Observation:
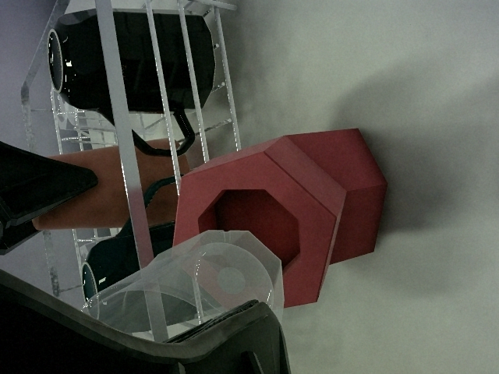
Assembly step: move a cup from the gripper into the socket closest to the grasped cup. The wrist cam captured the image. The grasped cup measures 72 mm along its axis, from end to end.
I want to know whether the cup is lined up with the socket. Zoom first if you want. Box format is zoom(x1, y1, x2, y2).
zoom(110, 124, 360, 374)
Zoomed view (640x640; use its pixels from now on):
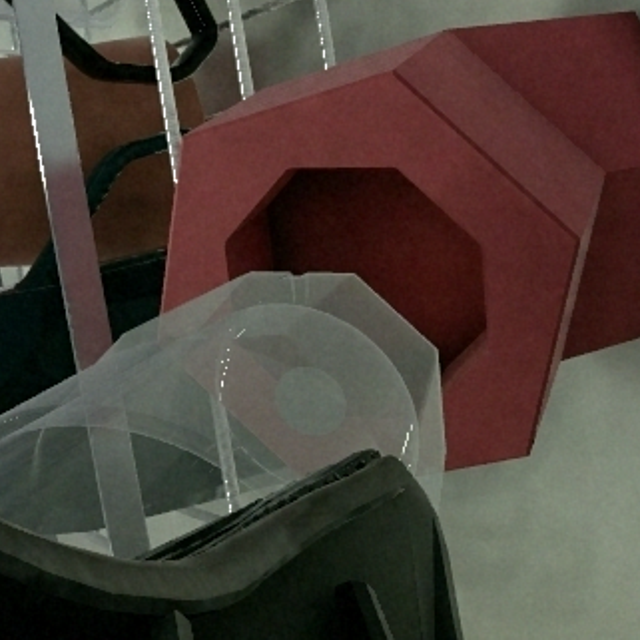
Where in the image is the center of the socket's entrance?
[353, 296]
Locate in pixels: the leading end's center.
[315, 394]
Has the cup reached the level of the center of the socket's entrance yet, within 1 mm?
no
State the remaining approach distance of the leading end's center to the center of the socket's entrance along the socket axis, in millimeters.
32 mm
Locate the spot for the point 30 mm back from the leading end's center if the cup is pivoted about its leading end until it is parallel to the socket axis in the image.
[250, 483]
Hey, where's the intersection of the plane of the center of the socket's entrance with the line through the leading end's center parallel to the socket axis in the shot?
[367, 322]
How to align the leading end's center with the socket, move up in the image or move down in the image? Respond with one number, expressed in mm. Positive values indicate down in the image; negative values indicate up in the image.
-5
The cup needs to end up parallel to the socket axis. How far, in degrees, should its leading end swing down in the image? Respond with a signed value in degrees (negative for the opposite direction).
0
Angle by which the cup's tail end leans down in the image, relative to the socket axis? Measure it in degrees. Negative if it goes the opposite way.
0
